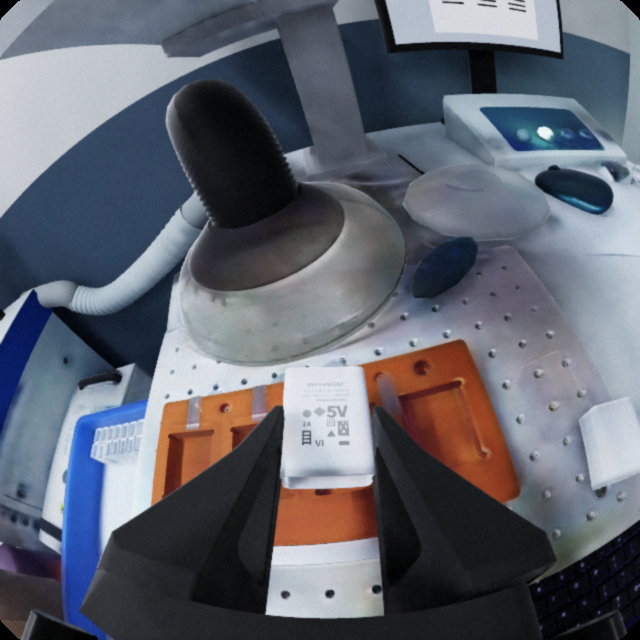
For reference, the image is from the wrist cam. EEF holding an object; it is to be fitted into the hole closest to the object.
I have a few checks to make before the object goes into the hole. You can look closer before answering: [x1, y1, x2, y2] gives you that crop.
[220, 330, 420, 530]
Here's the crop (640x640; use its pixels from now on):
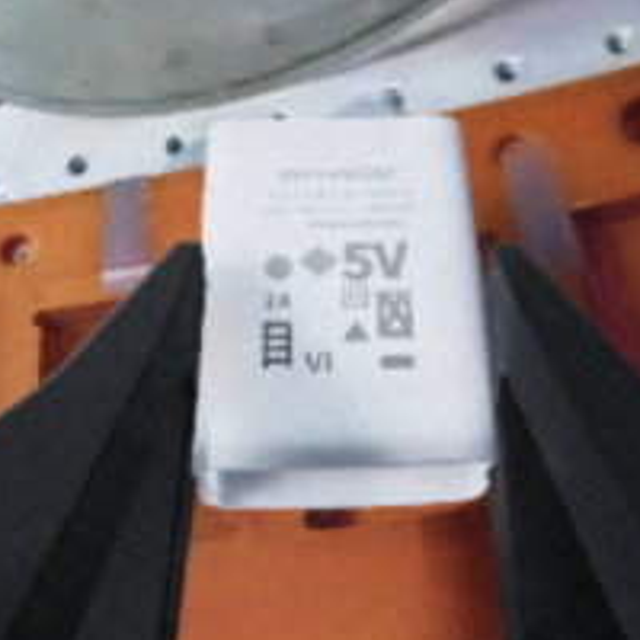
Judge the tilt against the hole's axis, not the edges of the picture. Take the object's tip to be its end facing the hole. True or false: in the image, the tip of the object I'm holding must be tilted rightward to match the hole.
True
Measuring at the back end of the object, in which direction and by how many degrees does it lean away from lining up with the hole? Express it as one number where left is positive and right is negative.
-15°
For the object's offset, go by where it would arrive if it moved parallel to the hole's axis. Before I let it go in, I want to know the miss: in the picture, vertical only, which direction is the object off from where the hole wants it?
Down
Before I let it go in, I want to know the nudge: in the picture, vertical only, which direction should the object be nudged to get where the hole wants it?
Up
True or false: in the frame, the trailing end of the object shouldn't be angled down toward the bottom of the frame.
False
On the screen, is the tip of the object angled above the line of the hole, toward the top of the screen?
No
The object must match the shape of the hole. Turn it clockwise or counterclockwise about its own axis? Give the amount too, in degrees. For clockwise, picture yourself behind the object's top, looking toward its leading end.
counterclockwise, 4°
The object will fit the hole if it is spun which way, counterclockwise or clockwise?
counterclockwise
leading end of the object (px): (337, 344)
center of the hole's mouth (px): (405, 378)
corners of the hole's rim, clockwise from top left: (281, 271), (495, 227), (548, 493), (304, 533)
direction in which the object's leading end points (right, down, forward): [0.00, 0.68, 0.74]
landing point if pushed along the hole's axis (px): (381, 398)
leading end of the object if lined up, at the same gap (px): (366, 320)
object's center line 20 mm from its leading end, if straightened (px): (297, 294)
